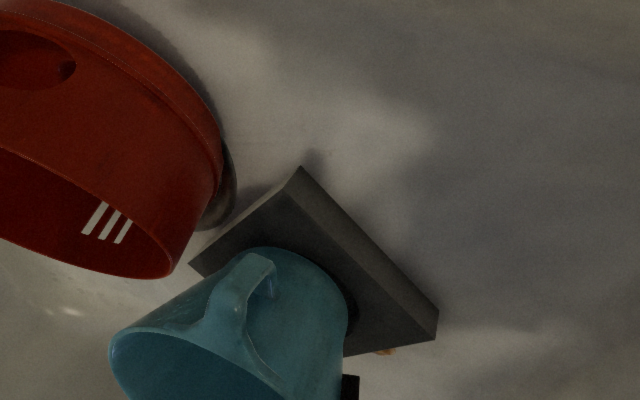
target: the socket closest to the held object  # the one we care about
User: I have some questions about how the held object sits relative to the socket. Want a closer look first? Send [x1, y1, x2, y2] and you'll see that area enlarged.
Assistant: [170, 130, 440, 400]
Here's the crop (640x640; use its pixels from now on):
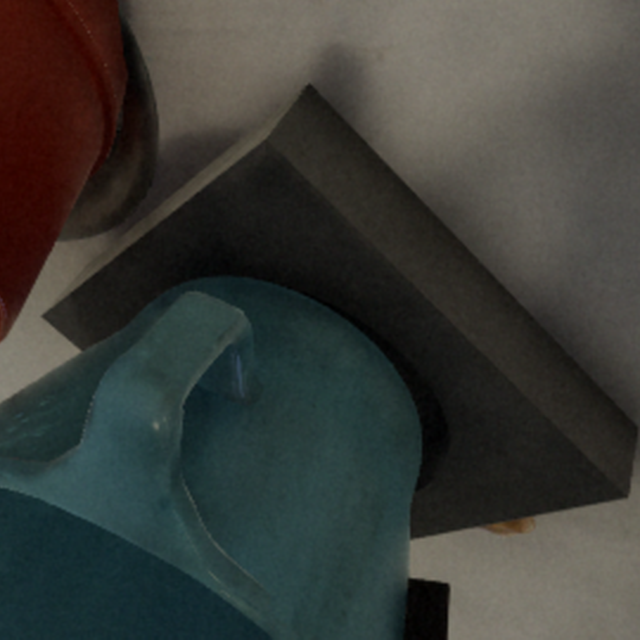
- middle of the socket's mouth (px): [295, 397]
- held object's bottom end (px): [278, 393]
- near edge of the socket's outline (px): [343, 310]
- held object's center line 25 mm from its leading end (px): [224, 484]
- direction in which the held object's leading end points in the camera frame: [0.35, -0.50, 0.79]
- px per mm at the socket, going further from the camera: 2.4
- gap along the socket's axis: 4.3 mm
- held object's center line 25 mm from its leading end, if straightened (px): [224, 491]
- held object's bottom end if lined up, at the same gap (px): [287, 412]
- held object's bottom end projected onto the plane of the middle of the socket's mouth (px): [286, 378]

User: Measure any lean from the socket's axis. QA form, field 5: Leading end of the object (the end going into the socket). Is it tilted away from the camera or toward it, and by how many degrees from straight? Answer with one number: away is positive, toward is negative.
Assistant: 5.7°

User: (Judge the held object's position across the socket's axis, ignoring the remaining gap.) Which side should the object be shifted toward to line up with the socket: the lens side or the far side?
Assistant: the far side

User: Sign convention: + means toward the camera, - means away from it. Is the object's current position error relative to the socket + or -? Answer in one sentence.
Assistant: The error is +.
